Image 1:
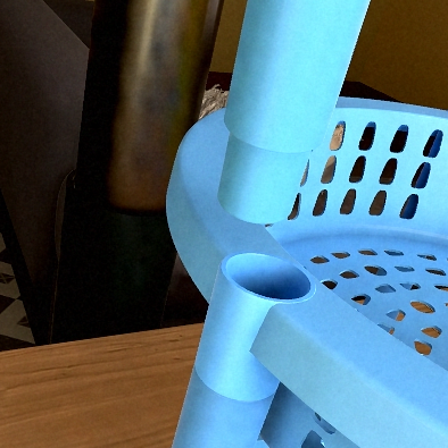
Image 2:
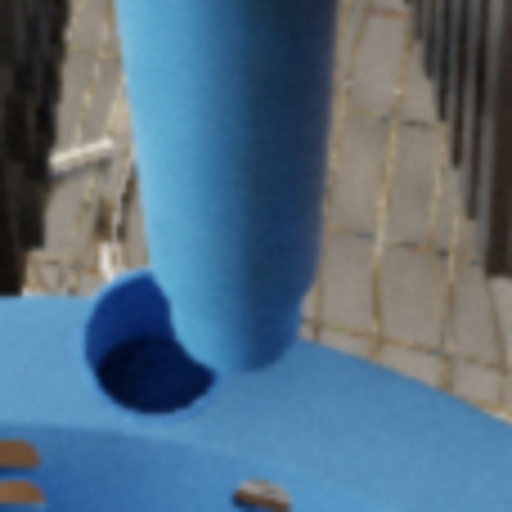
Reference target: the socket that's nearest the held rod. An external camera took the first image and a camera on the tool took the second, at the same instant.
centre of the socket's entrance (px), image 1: (268, 275)
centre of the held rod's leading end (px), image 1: (253, 203)
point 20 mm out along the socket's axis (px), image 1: (294, 195)
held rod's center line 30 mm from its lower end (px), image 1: (288, 72)
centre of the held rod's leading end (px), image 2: (236, 313)
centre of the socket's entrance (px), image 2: (155, 343)
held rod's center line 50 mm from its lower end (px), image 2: (230, 103)
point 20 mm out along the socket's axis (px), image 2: (160, 295)
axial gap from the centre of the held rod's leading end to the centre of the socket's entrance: 13.1 mm
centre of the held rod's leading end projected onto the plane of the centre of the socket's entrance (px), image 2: (229, 344)
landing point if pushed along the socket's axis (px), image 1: (239, 253)

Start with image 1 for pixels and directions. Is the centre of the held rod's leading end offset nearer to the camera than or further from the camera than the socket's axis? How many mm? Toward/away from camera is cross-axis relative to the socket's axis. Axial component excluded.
further, 6.7 mm

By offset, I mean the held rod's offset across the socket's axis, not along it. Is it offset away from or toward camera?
Away

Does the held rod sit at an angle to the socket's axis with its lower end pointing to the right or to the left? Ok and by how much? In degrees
right, 1°

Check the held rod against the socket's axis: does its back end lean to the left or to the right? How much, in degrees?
left, 1°

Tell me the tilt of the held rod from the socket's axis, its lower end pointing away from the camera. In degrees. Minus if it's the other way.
+9
